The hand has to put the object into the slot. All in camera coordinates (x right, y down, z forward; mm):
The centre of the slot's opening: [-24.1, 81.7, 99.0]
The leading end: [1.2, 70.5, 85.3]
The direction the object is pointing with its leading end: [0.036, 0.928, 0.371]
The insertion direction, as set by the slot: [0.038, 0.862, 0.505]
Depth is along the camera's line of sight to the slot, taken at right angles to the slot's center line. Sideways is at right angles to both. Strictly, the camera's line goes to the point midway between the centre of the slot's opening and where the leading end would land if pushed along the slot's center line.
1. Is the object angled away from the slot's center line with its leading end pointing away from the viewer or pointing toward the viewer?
Toward
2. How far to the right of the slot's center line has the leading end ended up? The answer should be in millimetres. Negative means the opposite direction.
21.9
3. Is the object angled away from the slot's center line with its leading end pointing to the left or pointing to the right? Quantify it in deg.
Left, 3 deg
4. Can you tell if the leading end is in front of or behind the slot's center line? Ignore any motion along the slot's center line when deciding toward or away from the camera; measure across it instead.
In front
